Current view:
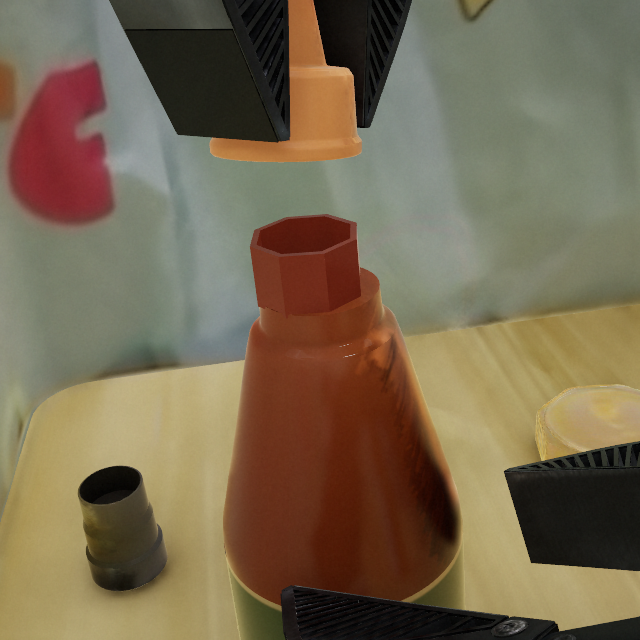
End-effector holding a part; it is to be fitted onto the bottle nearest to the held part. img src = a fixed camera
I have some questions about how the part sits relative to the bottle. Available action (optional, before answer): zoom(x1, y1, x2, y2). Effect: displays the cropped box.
zoom(160, 70, 400, 310)
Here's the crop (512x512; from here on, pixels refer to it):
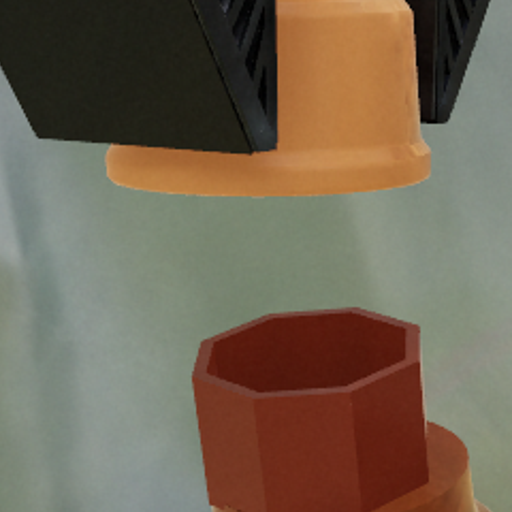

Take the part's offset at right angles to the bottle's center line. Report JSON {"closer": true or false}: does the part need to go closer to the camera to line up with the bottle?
{"closer": true}

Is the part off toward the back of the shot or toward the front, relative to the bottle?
Toward the back

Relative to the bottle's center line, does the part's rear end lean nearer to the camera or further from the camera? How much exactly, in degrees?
Further, 10°

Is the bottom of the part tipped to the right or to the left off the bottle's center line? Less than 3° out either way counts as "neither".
Left

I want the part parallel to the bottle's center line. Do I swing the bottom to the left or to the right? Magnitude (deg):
Right, 5°

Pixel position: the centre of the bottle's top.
(307, 350)

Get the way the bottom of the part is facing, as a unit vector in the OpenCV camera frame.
[0.00, 0.96, 0.29]

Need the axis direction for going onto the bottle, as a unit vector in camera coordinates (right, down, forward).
[0.09, 0.88, 0.46]

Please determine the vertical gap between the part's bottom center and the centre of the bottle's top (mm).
18.3 mm

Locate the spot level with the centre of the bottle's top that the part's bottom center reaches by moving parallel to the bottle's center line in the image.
(288, 347)

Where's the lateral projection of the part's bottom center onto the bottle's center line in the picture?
(289, 179)
